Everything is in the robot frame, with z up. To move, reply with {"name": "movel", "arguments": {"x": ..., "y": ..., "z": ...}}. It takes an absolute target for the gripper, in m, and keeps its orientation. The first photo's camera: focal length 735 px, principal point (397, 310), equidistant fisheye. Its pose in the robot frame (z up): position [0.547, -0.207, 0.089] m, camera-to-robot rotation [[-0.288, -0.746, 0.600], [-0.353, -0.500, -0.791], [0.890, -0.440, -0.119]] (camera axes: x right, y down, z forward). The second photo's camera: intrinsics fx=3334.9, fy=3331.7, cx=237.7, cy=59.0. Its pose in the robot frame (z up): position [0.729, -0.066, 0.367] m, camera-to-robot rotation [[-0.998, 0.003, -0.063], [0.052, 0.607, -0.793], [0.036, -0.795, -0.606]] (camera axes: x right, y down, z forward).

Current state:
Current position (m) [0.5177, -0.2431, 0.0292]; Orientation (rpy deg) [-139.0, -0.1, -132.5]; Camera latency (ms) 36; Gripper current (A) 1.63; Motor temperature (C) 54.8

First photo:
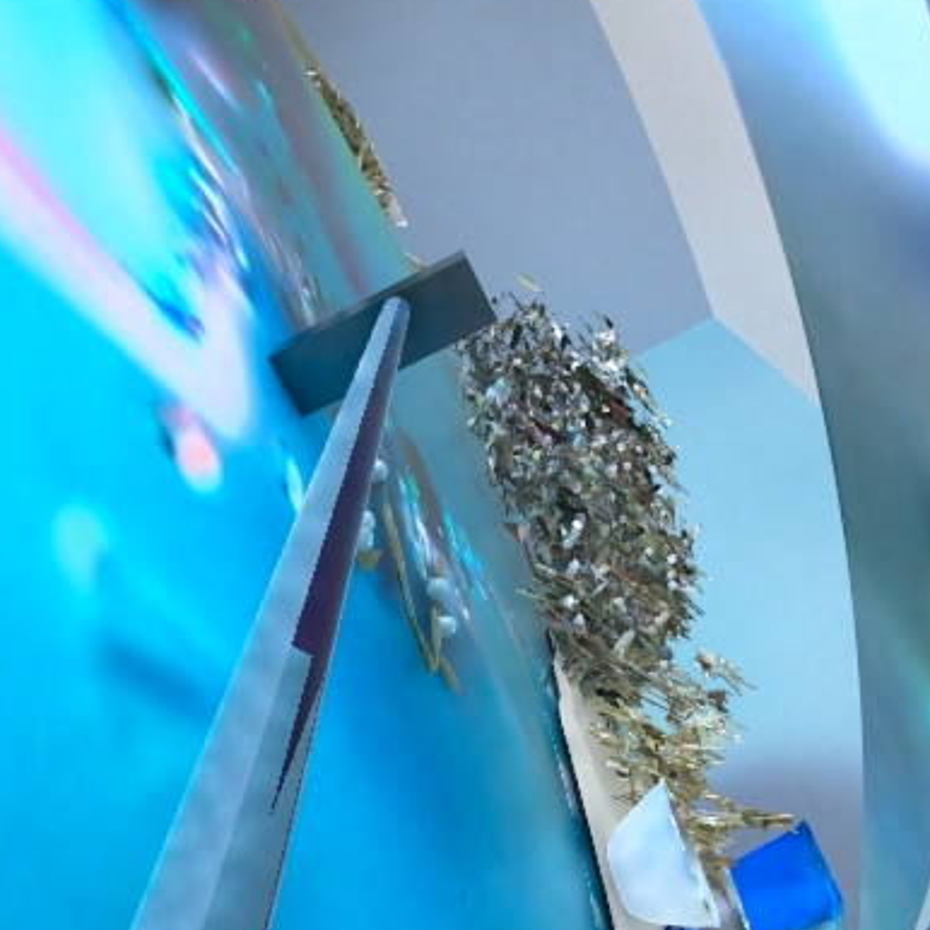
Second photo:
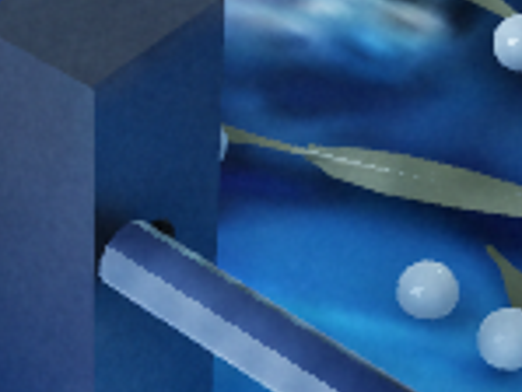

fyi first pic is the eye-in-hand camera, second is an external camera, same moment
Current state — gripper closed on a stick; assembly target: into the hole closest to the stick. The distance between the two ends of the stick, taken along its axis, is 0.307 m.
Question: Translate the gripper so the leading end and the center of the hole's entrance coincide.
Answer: {"name": "movel", "arguments": {"x": 0.5141, "y": -0.2477, "z": 0.0241}}
